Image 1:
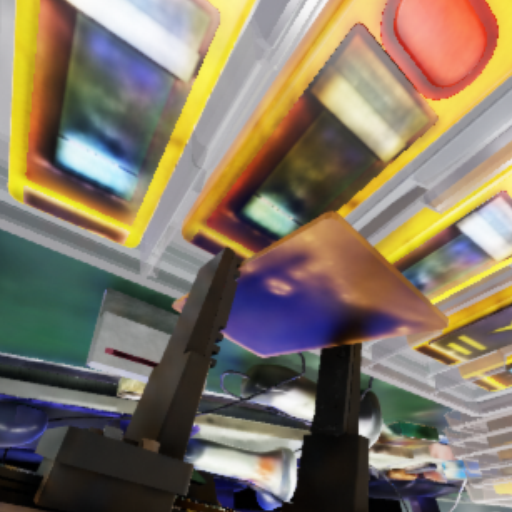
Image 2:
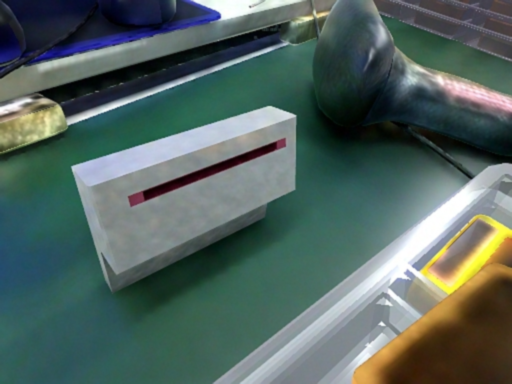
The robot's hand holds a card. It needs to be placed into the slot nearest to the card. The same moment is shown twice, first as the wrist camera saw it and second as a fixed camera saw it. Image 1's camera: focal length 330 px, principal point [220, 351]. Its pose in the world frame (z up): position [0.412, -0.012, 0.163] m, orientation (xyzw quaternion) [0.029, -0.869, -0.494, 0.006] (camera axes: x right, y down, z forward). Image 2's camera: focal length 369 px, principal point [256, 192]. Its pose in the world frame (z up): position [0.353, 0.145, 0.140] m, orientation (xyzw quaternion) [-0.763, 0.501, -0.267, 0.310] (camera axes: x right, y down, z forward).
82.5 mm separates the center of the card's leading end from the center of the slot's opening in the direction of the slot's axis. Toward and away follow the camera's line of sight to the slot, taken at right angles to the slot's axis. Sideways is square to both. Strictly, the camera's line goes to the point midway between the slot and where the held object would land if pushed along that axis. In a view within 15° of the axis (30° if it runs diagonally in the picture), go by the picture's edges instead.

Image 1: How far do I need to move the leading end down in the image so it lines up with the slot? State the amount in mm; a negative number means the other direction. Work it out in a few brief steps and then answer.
Leading end at [220, 332], slot at [153, 364]
Gap along the axis ≈ 82.5 mm
Pushed straight in, it lands at [153, 363]
Its miss has a component of 0.7 px up in the image
Scale that way ≈ 1.47 px/mm
Offset = 0.7 / 1.47 = 0.5 mm
=> +0.5

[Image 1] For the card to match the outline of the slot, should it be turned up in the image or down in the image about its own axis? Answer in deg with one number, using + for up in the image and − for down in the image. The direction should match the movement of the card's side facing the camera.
-7

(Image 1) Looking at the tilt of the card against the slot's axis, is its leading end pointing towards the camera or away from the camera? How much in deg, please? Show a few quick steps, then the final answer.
If it were straight, the card would be seen about 37° from end-on
It's seen about 34° from end-on
Its tail end leans 37 - 34 = 3° towards the camera, so its leading end points away from the camera
=> 3 deg away

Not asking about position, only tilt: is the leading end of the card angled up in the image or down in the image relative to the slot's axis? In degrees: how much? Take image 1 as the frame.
4 deg up

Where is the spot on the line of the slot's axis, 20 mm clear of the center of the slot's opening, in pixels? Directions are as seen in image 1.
[165, 359]

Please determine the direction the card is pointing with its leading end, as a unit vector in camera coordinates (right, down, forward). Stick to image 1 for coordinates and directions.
[-0.53, 0.12, 0.84]

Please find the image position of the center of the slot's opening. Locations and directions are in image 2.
[217, 168]

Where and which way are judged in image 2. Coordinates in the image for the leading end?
[433, 310]

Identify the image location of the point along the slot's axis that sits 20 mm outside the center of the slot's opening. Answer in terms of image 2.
[251, 189]

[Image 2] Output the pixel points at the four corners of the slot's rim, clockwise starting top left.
[142, 191], [276, 141], [276, 149], [144, 200]

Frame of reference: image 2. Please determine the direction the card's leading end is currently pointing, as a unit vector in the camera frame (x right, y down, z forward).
[-0.61, -0.31, 0.73]

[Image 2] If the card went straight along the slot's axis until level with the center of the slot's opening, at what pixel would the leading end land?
[217, 170]
